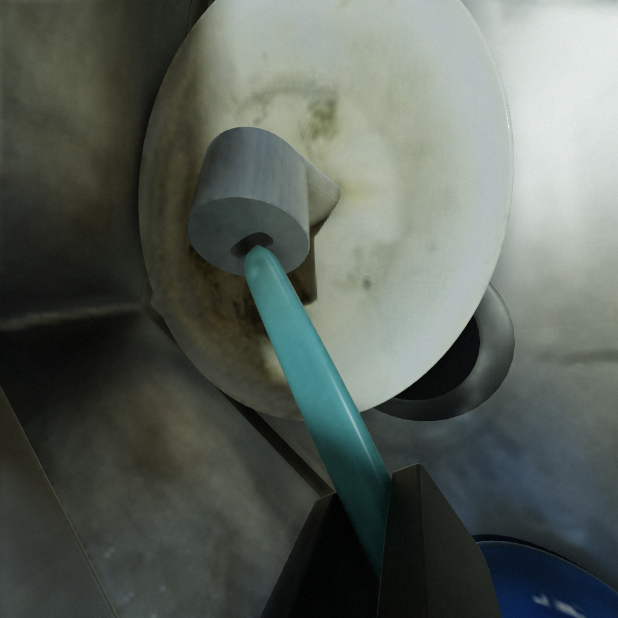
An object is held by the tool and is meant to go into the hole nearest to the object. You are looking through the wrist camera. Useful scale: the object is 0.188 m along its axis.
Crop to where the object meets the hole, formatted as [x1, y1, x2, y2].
[130, 140, 360, 370]
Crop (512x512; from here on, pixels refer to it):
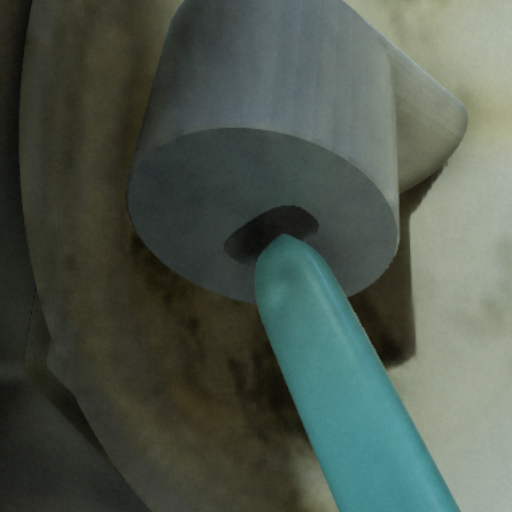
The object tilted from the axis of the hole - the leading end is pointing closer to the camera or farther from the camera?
Farther
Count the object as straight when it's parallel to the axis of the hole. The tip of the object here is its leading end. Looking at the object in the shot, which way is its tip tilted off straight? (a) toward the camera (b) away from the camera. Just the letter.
b
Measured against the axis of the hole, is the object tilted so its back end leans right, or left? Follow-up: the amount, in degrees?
22.6 deg right
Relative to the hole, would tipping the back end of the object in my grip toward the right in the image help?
No
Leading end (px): (273, 247)
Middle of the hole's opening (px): (270, 238)
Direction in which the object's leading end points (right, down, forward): [-0.43, -0.81, 0.40]
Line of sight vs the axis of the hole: 51.1 deg
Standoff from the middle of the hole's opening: 2.4 mm
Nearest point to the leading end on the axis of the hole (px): (269, 249)
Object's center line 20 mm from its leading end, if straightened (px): (263, 349)
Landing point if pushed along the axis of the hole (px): (274, 237)
